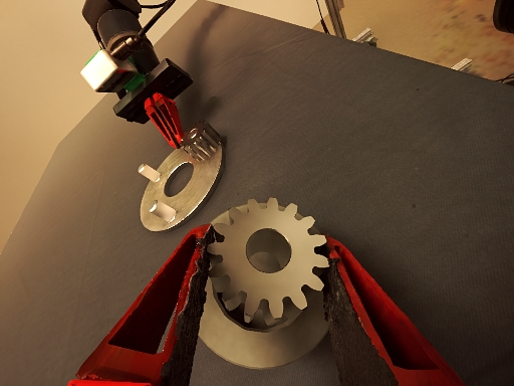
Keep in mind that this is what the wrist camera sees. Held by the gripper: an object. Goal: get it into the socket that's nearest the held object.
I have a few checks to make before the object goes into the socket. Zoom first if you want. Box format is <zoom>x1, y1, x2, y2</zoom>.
<zoom>170, 186, 370, 386</zoom>
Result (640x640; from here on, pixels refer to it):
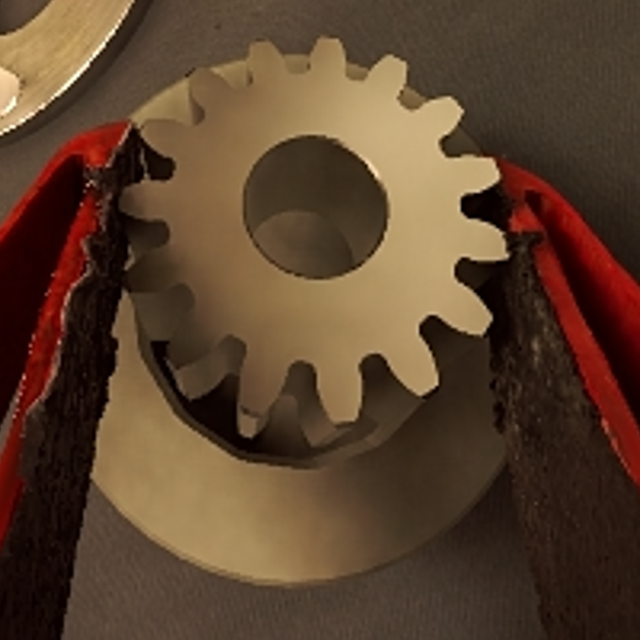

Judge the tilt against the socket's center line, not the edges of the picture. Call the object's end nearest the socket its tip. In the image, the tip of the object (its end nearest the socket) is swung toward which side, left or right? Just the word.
left

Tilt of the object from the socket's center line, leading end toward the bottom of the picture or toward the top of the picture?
Down

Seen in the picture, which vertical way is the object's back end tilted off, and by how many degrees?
Up, 7°

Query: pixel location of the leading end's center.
(298, 266)

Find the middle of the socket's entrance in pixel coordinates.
(294, 282)

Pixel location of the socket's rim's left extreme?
(131, 282)

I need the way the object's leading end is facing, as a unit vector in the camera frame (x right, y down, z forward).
[-0.05, 0.53, 0.84]

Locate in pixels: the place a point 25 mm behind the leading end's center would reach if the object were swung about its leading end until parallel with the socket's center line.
(309, 233)

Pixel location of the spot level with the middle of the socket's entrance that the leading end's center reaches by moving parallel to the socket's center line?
(294, 277)
